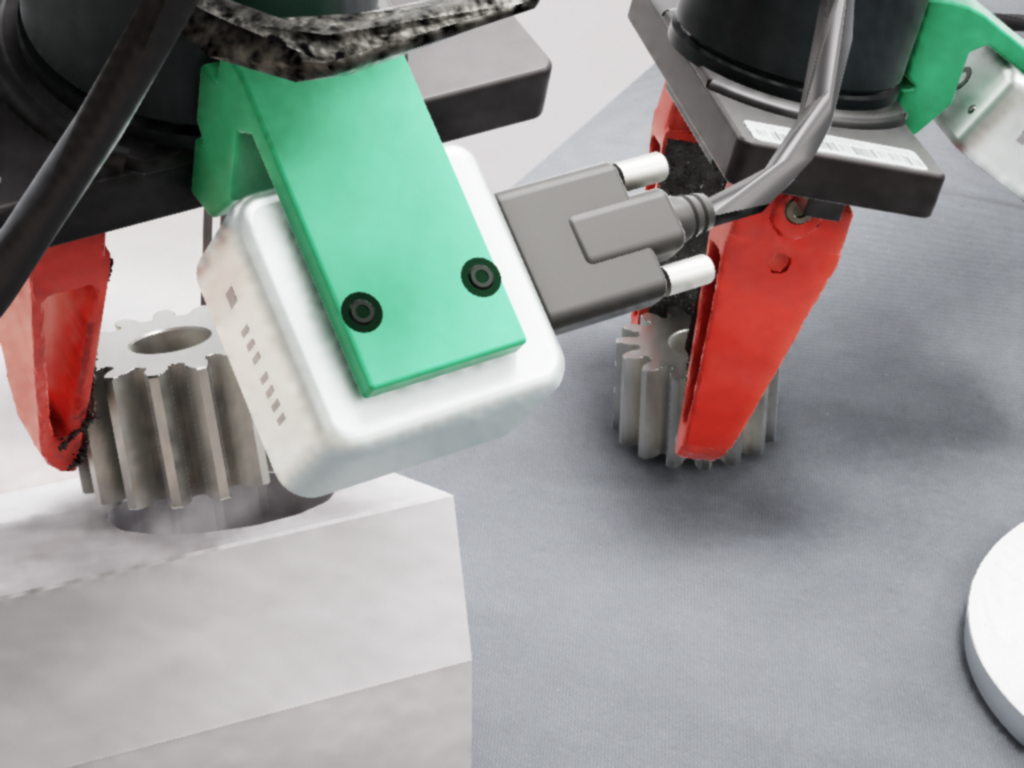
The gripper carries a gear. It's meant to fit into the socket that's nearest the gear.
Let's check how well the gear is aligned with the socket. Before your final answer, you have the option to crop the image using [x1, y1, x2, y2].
[0, 120, 510, 630]
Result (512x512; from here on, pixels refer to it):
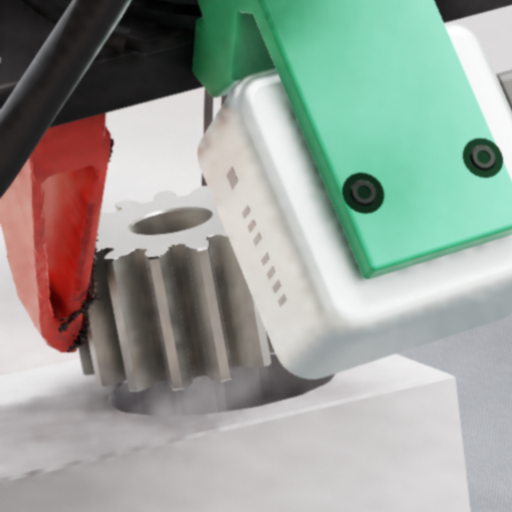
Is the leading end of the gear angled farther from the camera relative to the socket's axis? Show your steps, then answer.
If it were straight, the gear would be seen about 77° from end-on
It's seen about 71° from end-on
Its tail end leans 77 - 71 = 6° closer to the camera, so its leading end points farther from the camera
Answer: Yes
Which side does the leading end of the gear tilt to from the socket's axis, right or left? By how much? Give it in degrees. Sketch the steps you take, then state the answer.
Leading end at [193, 348]
20 mm back along its center line: [175, 248]
If it were straight, that would be at [179, 245]
The difference has a component of 4.7 px left
At about 5.43 px/mm, that's 4.7 / 5.43 = 0.9 mm
Its tail end leans asin(0.9 / 20) = 3° that way, so its leading end points right
Answer: Right, 3°
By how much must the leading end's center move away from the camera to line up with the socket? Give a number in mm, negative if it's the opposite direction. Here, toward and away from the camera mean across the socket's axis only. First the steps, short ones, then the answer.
Leading end at [193, 348], socket at [222, 383]
Gap along the axis ≈ 5.9 mm
Pushed straight in, it lands at [197, 379]
Its miss has a component of 7.8 px farther from the camera
Scale that way ≈ 1.24 px/mm
Offset = 7.8 / 1.24 = 6.3 mm
Answer: -6.3
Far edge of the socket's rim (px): [218, 358]
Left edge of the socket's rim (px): [106, 399]
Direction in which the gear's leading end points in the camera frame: [0.13, 0.94, 0.32]
